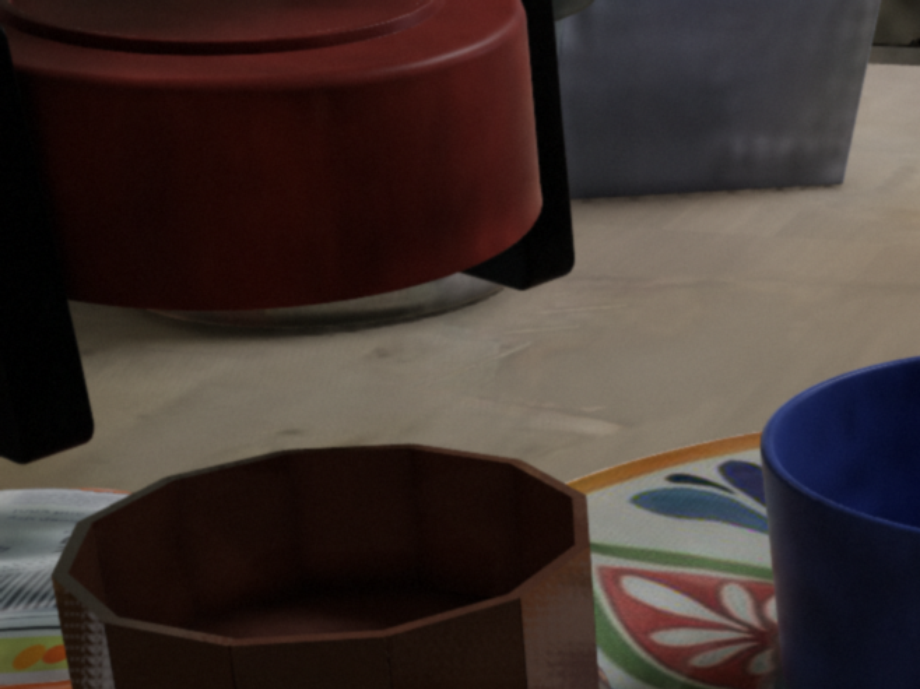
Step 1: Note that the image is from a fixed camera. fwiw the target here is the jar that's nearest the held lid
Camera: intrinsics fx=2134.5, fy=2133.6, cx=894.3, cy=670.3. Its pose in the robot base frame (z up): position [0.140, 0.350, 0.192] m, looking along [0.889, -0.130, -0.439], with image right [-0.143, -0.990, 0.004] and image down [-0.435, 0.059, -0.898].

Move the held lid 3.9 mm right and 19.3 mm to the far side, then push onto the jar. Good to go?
No. That move goes the wrong way. Swing the held lid's back end 5.3° to the far side, pivoting on its leading end. Move the held lid 3.9 mm right and 19.3 mm to the near side. Then guide it straight on.
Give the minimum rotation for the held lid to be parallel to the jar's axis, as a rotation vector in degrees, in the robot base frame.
[-2, 5, 0]
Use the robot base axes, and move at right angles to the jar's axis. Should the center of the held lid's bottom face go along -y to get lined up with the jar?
Yes
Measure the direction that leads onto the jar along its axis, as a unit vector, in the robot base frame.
[0.00, 0.00, -1.00]
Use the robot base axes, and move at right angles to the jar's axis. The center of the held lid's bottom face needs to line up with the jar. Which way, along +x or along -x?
-x
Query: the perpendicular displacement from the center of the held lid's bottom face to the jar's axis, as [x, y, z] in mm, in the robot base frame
[-18.6, -6.6, 0.0]
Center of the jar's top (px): [330, 533]
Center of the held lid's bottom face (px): [247, 204]
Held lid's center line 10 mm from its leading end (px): [235, 102]
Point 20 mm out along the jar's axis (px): [306, 329]
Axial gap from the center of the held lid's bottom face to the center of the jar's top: 27.1 mm
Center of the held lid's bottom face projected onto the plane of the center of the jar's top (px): [281, 468]
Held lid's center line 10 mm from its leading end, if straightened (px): [233, 99]
